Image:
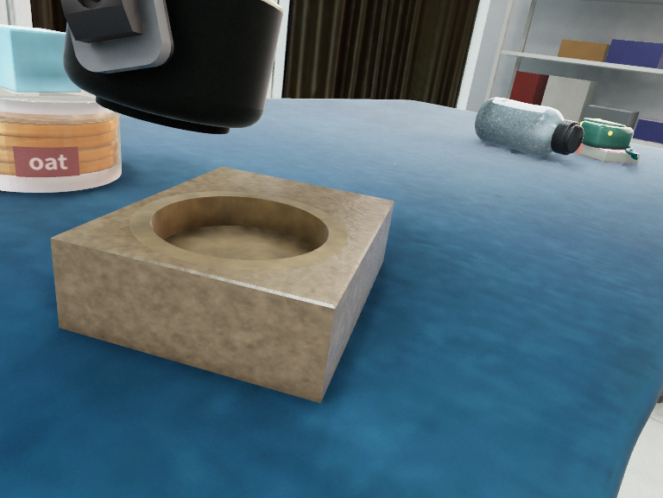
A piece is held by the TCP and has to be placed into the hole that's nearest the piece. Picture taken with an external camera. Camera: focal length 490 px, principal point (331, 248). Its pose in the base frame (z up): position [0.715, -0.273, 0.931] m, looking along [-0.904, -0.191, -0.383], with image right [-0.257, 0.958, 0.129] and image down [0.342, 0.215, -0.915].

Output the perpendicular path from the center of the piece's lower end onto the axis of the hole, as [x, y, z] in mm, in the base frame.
[-12.9, 22.8, 0.0]
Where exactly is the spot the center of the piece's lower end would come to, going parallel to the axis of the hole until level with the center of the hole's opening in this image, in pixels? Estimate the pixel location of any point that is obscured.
(165, 220)
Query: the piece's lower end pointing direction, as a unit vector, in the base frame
[0.11, -0.11, -0.99]
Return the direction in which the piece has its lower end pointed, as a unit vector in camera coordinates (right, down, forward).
[-0.26, 0.92, 0.30]
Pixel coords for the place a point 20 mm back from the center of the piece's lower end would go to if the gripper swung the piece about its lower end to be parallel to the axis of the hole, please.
(165, 48)
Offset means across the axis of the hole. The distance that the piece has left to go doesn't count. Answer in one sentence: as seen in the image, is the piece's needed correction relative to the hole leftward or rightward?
Its needed correction is rightward.
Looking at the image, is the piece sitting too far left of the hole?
Yes
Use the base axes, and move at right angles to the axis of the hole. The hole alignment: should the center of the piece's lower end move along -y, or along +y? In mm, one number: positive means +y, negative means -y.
23
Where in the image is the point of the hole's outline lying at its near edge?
(248, 260)
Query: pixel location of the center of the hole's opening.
(242, 223)
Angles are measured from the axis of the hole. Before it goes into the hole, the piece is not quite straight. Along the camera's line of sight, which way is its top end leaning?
Away from the camera
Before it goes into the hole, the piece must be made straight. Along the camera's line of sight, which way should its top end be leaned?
Toward the camera
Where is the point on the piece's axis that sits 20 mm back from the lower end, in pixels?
(176, 50)
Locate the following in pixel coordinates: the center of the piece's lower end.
(165, 116)
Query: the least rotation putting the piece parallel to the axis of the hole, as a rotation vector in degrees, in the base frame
[6, 7, 0]
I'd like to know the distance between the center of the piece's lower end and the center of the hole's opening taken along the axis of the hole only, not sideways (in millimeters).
35
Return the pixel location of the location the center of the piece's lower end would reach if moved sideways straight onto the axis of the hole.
(249, 124)
